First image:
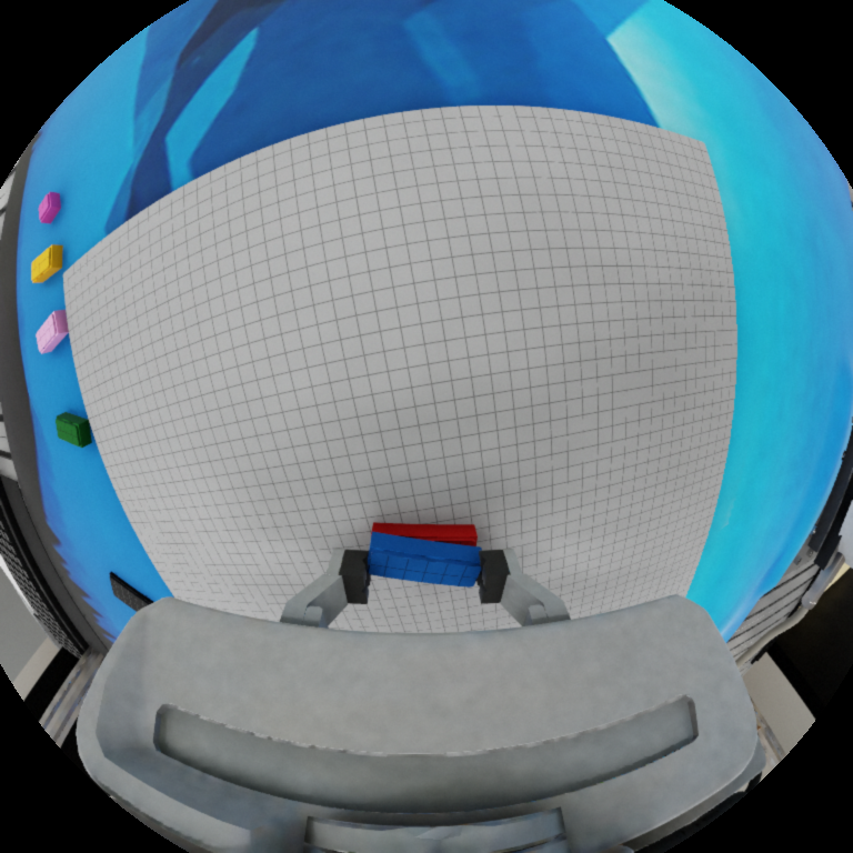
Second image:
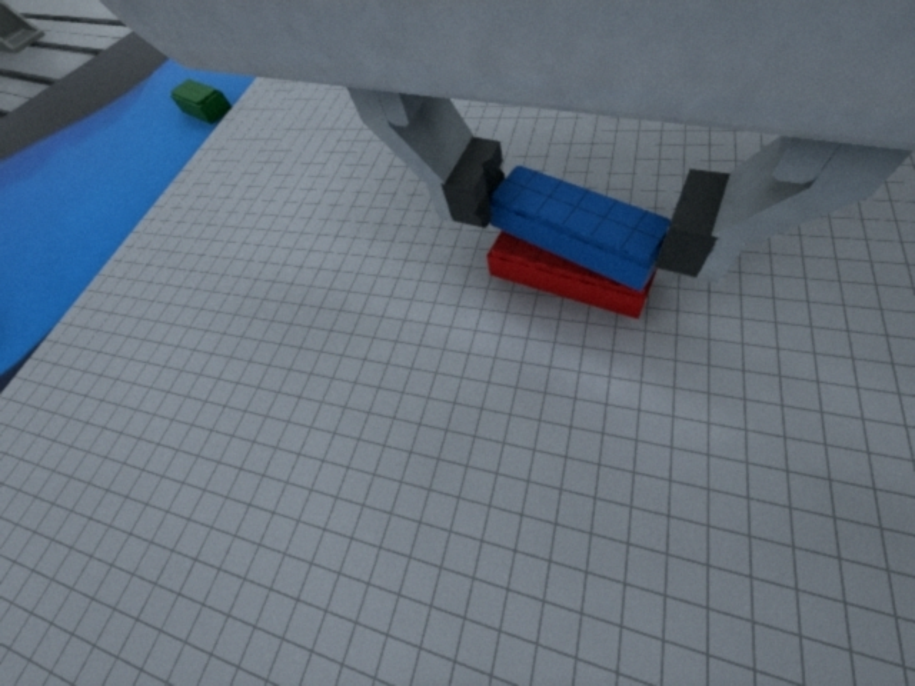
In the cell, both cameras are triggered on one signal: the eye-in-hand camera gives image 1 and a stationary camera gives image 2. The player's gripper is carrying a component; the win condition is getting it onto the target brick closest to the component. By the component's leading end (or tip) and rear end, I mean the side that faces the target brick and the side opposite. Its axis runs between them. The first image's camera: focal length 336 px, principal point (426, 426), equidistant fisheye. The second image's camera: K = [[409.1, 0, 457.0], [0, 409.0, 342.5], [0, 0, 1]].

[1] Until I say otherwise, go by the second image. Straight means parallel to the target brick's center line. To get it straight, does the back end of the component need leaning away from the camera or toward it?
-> Away from the camera
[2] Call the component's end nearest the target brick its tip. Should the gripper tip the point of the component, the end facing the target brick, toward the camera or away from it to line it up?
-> Toward the camera
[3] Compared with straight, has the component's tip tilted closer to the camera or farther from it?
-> Farther from the camera.
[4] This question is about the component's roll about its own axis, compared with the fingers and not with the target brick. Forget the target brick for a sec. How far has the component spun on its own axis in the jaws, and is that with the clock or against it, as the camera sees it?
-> 12 degrees with the clock
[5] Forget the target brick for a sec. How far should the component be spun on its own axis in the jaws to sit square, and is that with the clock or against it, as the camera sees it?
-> 12 degrees against the clock
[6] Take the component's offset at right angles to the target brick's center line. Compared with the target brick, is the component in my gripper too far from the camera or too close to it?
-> It's too far from the camera.
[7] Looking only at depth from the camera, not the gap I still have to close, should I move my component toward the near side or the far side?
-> Toward the near side.
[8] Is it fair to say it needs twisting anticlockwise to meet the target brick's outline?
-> Yes
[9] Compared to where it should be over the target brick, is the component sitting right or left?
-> right
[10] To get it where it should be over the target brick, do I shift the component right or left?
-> left
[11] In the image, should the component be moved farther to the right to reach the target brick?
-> No
